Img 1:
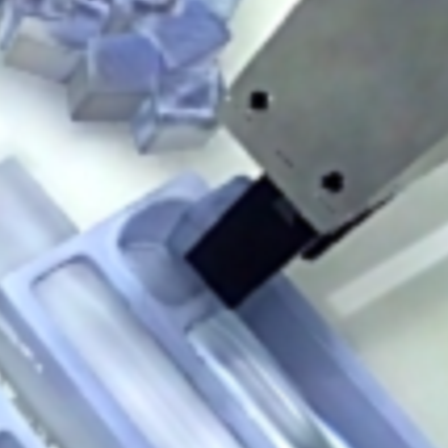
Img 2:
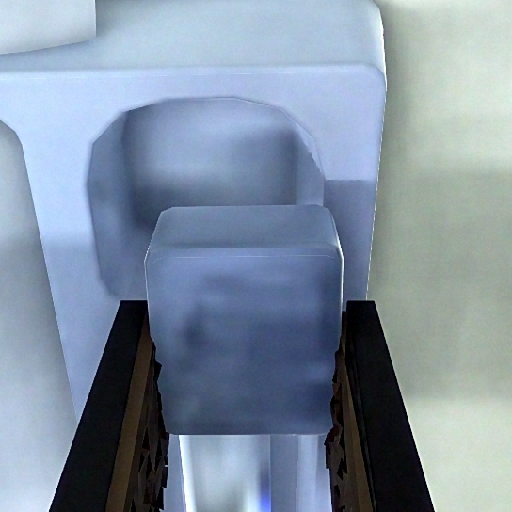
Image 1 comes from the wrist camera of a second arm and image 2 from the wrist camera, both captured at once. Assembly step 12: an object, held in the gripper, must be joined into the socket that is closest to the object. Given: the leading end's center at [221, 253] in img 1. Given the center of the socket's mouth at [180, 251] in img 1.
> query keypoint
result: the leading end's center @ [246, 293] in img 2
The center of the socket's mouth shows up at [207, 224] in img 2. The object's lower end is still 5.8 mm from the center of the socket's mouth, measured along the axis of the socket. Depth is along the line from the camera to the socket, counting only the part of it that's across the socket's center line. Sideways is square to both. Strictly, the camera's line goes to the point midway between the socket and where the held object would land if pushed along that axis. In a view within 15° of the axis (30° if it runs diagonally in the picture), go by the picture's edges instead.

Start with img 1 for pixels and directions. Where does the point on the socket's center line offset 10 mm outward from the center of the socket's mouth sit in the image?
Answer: [197, 234]

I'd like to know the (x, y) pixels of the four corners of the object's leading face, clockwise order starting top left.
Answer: [158, 246], [218, 209], [285, 261], [224, 299]

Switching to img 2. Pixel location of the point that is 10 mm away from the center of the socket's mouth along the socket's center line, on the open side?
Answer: [204, 260]

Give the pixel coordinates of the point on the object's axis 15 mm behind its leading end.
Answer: [245, 340]

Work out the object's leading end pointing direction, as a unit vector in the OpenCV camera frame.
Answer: [0.05, -0.39, 0.92]

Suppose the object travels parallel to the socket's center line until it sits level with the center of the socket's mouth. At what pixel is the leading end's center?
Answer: [246, 272]

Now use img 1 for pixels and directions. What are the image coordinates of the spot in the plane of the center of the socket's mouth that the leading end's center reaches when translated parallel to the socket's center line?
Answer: [210, 263]

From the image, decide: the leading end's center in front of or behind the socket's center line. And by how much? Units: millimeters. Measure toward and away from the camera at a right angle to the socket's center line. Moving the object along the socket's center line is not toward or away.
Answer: behind, 4.0 mm

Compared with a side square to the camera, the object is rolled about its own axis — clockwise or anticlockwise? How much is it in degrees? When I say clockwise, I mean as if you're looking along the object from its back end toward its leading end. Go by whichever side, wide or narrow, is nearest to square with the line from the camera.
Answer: clockwise, 21°

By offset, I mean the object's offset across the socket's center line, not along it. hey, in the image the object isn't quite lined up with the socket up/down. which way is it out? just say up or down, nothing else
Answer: down

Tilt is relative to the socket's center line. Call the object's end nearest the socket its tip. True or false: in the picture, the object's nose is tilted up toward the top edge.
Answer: False

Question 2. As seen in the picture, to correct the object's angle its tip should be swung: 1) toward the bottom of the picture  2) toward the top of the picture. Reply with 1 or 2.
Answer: 2
